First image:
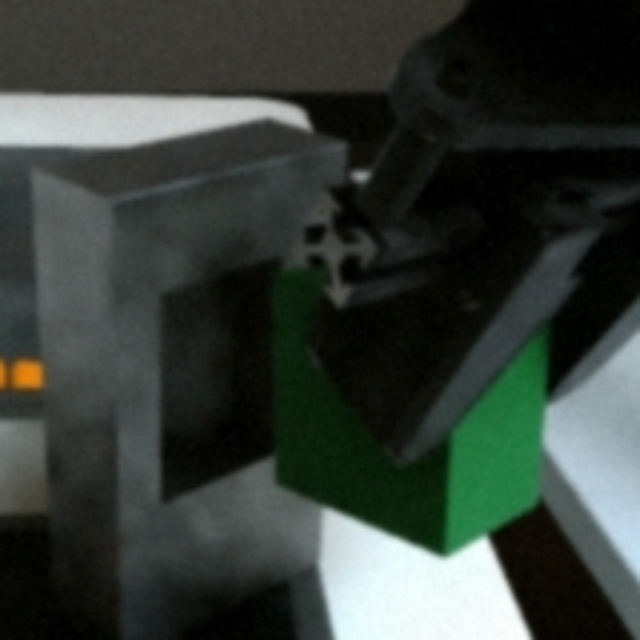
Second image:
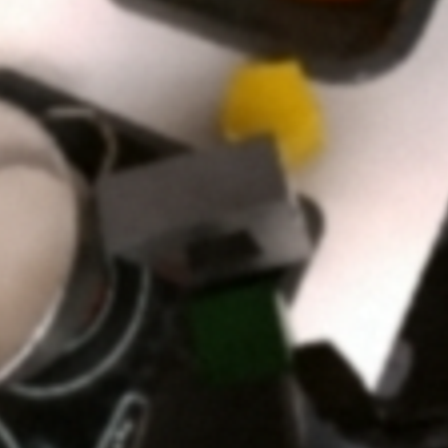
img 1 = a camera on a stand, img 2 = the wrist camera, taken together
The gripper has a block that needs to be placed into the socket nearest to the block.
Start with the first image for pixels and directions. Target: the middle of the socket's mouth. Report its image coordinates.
(221, 380)
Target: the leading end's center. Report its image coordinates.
(324, 363)
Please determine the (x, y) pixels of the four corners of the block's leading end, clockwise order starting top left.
(271, 273), (373, 242), (370, 441), (274, 485)
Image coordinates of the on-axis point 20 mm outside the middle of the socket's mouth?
(297, 419)
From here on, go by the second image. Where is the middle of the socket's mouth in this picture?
(215, 252)
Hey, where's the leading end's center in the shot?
(240, 303)
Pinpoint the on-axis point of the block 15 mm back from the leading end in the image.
(250, 351)
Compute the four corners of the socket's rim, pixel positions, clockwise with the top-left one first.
(156, 252), (245, 229), (264, 253), (189, 271)
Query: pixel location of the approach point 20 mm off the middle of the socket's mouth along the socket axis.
(226, 311)
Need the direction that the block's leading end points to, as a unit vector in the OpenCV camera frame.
[-0.20, -0.87, 0.45]
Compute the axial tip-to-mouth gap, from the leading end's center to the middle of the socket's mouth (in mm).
20 mm
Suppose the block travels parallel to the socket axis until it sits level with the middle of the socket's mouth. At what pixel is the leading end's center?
(228, 243)
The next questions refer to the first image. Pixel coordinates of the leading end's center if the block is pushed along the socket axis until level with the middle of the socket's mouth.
(248, 328)
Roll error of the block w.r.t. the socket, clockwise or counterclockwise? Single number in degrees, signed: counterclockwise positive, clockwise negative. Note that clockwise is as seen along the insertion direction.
-1
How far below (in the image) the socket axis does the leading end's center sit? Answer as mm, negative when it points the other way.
-11
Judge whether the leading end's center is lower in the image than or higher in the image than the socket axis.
higher
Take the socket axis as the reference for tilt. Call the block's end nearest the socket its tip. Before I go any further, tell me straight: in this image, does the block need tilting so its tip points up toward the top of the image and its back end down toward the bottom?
Yes
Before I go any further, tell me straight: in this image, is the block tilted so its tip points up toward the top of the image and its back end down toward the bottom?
No
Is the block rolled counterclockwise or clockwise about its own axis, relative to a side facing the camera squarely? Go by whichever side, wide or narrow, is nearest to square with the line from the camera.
counterclockwise
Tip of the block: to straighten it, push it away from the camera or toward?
Toward
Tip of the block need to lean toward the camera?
Yes
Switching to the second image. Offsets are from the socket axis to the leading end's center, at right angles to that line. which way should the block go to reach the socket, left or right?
left
